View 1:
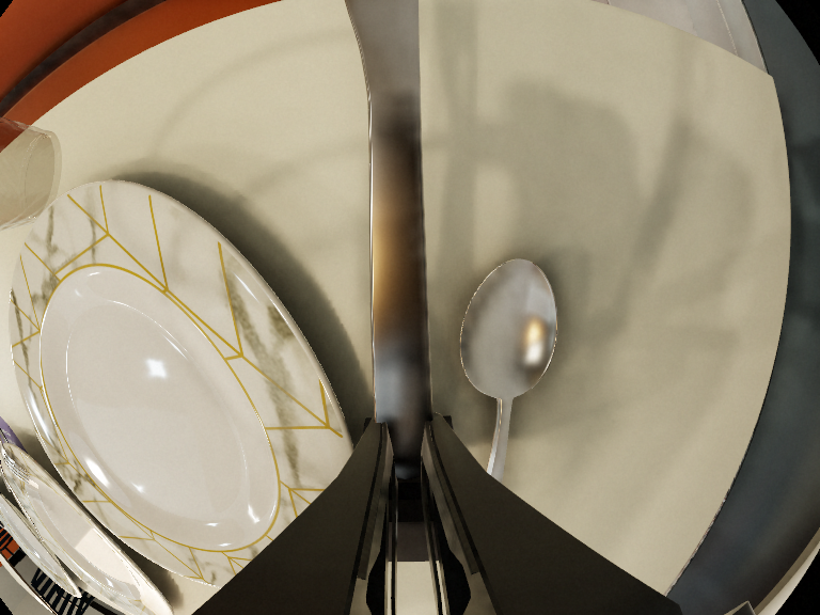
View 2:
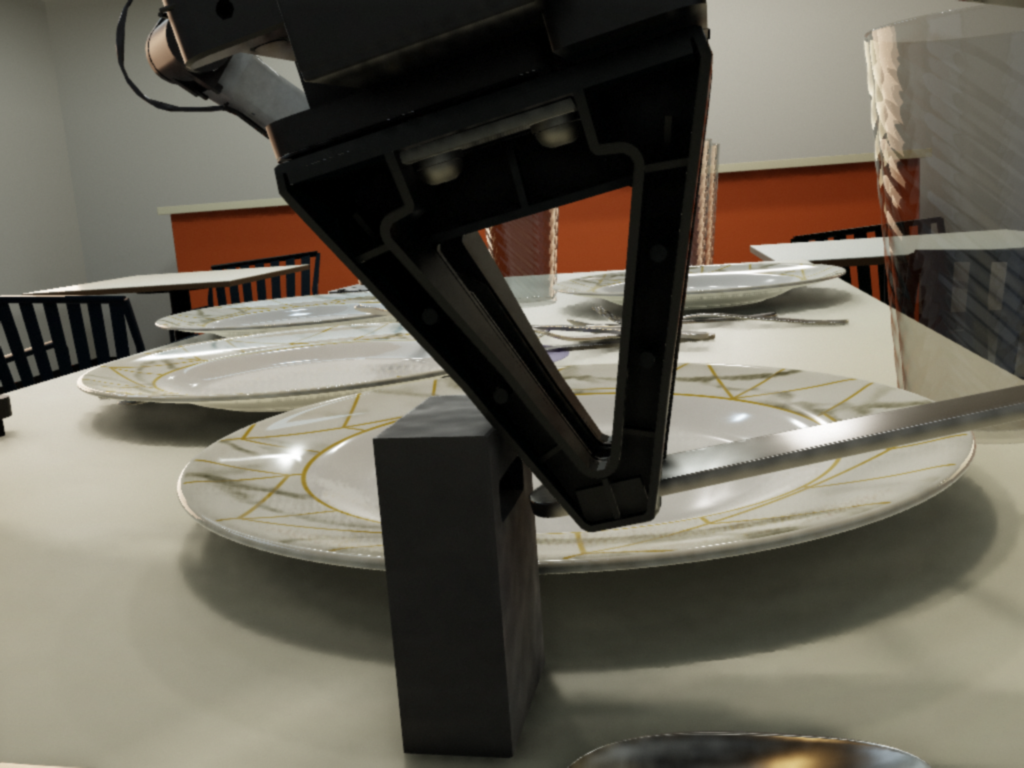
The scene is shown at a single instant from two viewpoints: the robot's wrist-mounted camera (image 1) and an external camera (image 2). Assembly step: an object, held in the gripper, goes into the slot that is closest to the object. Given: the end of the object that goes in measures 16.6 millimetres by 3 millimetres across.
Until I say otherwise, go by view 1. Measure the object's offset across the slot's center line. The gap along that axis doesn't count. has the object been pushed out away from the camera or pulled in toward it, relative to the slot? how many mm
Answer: pushed out away from the camera, 4 mm
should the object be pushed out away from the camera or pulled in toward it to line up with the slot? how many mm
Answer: pulled in toward the camera, 4 mm
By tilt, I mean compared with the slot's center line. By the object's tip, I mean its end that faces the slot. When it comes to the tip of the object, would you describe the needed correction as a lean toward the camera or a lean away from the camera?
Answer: Toward
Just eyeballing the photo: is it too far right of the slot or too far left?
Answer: It's too far left.
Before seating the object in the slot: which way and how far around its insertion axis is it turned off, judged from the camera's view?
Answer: counterclockwise 3°
